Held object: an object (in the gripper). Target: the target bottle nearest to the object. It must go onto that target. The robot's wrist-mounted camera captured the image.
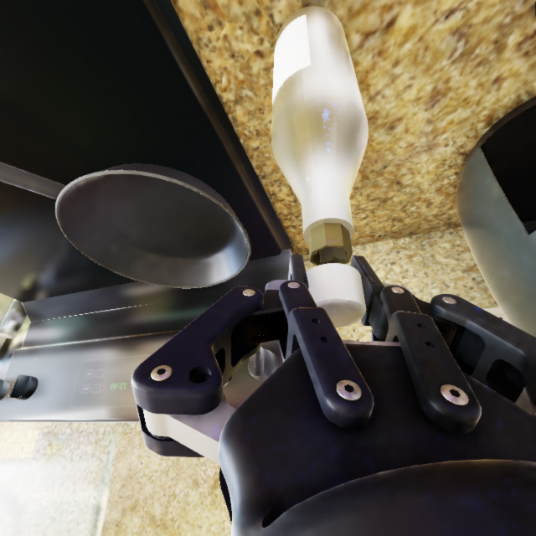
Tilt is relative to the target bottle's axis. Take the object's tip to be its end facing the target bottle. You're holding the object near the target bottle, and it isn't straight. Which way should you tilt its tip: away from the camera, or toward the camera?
toward
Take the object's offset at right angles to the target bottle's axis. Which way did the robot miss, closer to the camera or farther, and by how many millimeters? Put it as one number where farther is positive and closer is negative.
-12.2 mm
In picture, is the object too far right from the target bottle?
No
